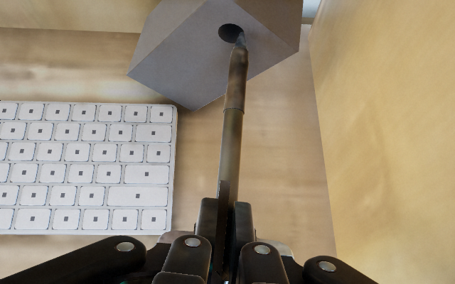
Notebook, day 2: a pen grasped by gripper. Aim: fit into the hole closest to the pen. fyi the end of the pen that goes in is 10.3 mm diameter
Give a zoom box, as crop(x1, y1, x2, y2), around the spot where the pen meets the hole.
crop(190, 0, 310, 120)
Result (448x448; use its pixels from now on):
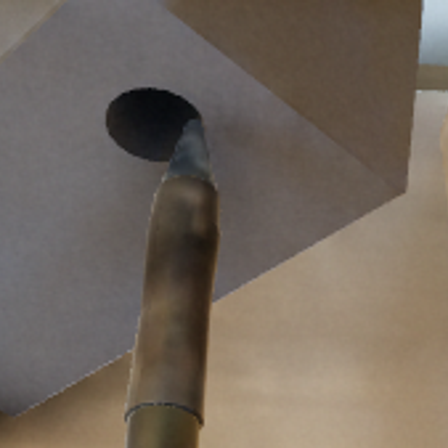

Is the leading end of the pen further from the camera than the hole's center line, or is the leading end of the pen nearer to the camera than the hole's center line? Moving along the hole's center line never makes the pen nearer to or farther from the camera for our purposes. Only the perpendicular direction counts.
Nearer

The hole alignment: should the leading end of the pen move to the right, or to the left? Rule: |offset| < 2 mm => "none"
Left

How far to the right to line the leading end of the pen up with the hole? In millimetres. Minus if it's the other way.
-6

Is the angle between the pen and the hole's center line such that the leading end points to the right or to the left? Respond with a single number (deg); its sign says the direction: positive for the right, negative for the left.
-4

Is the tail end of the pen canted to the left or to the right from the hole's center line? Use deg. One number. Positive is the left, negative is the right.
-4

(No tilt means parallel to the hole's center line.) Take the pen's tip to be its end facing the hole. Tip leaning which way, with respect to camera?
Toward the camera.

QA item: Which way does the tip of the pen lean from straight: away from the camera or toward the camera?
The tip leans 2° toward the camera.
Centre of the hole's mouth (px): [155, 126]
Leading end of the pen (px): [194, 123]
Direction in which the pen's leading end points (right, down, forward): [0.09, -0.91, 0.41]
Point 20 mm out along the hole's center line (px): [133, 230]
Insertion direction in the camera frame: [0.16, -0.88, 0.45]
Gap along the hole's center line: 2 mm
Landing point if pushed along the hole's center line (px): [196, 113]
